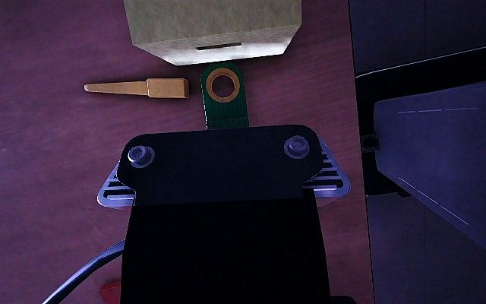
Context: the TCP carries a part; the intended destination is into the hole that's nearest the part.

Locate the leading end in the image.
(220, 64)
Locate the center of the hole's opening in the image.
(219, 46)
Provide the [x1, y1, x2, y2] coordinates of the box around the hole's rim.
[195, 42, 241, 50]
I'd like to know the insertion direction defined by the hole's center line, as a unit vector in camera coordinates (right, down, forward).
[-0.09, -0.96, -0.25]
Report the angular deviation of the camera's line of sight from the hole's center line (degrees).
75°
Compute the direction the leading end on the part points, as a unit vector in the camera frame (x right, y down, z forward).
[-0.11, -0.98, -0.13]
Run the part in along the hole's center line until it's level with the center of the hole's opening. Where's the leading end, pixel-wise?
(218, 47)
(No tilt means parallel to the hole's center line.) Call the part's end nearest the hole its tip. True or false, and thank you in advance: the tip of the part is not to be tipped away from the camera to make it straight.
True
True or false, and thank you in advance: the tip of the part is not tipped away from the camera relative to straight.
False
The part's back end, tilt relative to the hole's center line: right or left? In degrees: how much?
right, 1°
